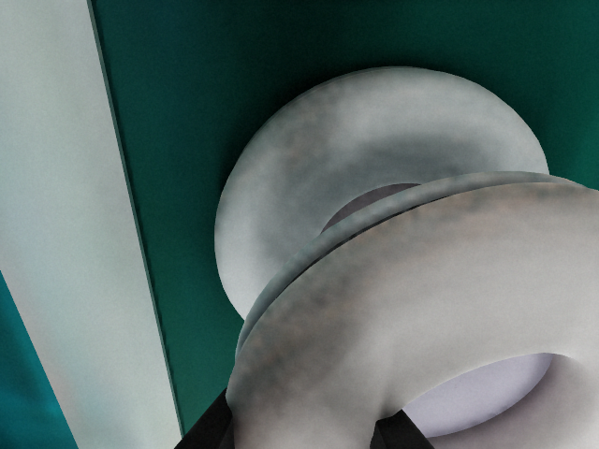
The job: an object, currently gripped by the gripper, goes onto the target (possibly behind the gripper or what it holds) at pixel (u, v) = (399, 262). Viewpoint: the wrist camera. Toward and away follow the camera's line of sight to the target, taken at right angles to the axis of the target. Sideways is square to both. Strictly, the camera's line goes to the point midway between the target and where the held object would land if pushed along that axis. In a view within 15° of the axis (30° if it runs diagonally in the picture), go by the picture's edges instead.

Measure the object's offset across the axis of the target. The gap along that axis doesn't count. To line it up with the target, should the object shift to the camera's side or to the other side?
the other side
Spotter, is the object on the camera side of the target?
Yes
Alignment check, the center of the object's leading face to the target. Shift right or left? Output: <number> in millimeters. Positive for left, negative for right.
0
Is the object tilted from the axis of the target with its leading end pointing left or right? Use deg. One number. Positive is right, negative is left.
1
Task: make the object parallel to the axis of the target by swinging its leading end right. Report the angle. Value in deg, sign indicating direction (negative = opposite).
-1
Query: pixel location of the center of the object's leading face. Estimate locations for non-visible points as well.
(436, 339)
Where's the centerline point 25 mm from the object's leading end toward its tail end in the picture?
(487, 442)
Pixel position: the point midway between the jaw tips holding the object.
(304, 408)
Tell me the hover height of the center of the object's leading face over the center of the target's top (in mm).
32 mm
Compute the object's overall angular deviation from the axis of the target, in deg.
1°
